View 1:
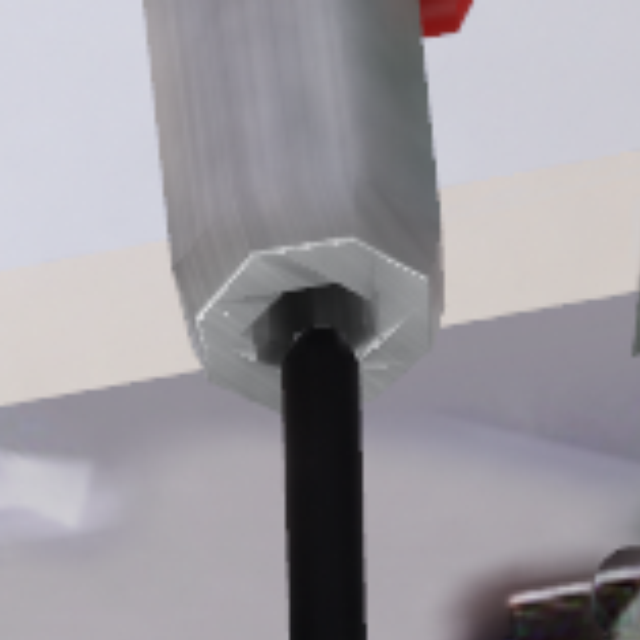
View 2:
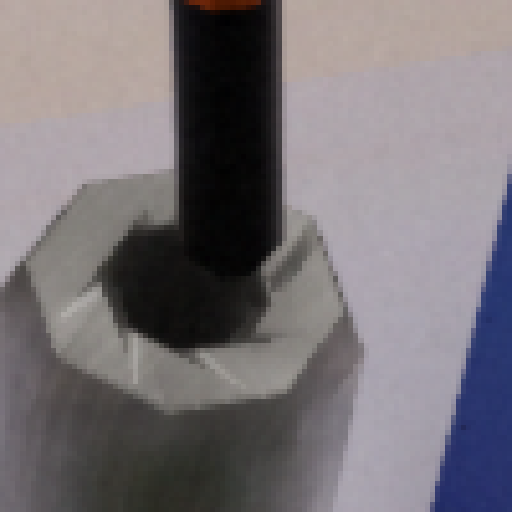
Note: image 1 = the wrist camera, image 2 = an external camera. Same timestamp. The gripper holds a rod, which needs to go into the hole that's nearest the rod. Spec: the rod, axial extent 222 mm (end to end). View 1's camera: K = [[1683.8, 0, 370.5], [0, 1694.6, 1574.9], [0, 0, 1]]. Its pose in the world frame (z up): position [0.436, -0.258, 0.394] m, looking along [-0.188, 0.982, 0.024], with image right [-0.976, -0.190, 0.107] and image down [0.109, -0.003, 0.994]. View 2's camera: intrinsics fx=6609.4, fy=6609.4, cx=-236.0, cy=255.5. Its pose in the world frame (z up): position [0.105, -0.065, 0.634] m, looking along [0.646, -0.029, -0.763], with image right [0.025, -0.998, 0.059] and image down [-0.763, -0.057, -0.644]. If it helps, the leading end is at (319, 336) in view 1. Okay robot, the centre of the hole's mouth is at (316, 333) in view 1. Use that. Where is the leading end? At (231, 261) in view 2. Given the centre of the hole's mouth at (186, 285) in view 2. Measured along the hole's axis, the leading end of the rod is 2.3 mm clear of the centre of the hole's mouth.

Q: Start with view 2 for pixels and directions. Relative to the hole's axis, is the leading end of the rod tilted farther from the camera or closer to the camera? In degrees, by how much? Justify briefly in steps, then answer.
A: If it were straight, the rod would be seen about 41° from end-on
It's seen about 44° from end-on
Its tail end leans 44 - 41 = 3° farther from the camera, so its leading end points closer to the camera
Answer: closer, 3°
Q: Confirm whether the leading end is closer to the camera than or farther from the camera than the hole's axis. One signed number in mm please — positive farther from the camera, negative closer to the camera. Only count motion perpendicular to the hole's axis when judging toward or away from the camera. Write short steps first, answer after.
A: View 2: leading end at (231, 261), hole at (186, 285)
View 1: leading end at (319, 336), hole at (316, 333)
Let g be the gap along the axis, d the offset away from view 2's camera, and s the offset to the right in view 2
s ≈ 2.7 mm
In view 2 it looks 2.1 mm out along the axis: 0.65 g + 0.76 d = 2.1
In view 1 it looks 0.3 mm out along the axis: 0.82 g - 0.21 d - 0.53 s = 0.3
Solving: g = 2.3 mm, d = 0.8 mm
Answer: 0.8
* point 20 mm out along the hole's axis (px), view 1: (340, 557)
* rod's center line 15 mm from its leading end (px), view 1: (324, 519)
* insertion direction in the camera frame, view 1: [-0.11, -0.99, -0.02]
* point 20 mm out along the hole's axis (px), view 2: (218, 94)
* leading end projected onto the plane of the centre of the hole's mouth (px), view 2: (227, 283)
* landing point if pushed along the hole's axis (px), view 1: (316, 310)
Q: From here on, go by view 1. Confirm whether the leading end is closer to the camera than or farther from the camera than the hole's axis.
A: closer
